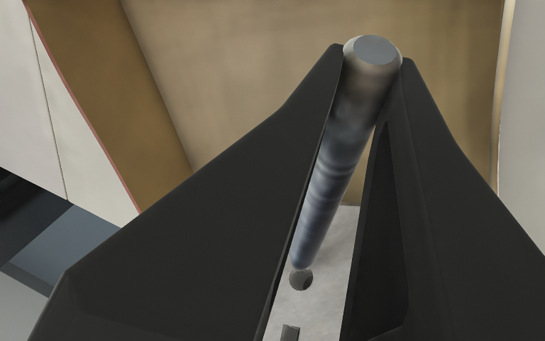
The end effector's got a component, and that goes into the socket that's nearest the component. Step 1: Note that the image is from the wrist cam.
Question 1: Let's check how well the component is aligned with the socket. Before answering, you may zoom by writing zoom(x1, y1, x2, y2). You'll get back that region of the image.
zoom(190, 200, 320, 330)
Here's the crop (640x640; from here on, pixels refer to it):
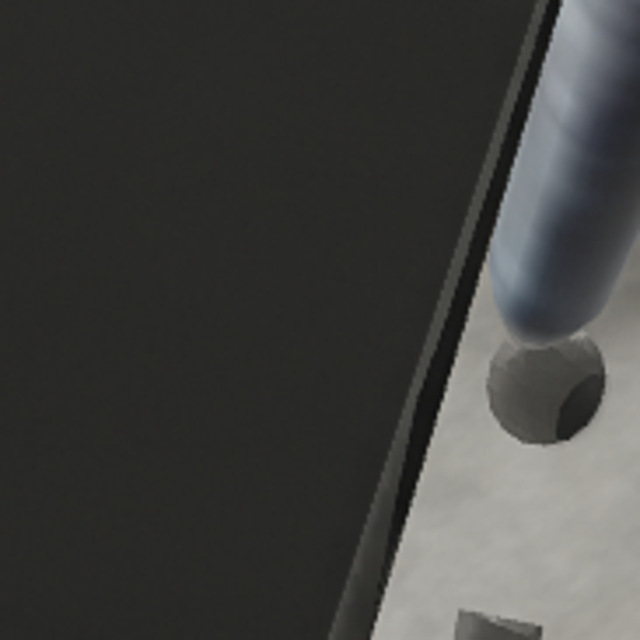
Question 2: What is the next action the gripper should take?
Swing the component's back end 26° left, pivoting on its leading end. Move the component 1.9 mm left and 4.2 mm down in the image. Then push it straight in.
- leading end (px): (534, 320)
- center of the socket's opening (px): (545, 381)
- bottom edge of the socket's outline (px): (547, 446)
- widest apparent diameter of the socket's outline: 130 px
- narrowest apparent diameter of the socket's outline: 117 px
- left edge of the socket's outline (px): (486, 387)
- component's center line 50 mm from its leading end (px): (597, 141)
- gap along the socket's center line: 8.6 mm
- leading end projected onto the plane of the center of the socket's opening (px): (560, 341)
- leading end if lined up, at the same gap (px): (518, 361)
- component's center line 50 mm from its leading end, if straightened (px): (340, 167)
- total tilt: 26°
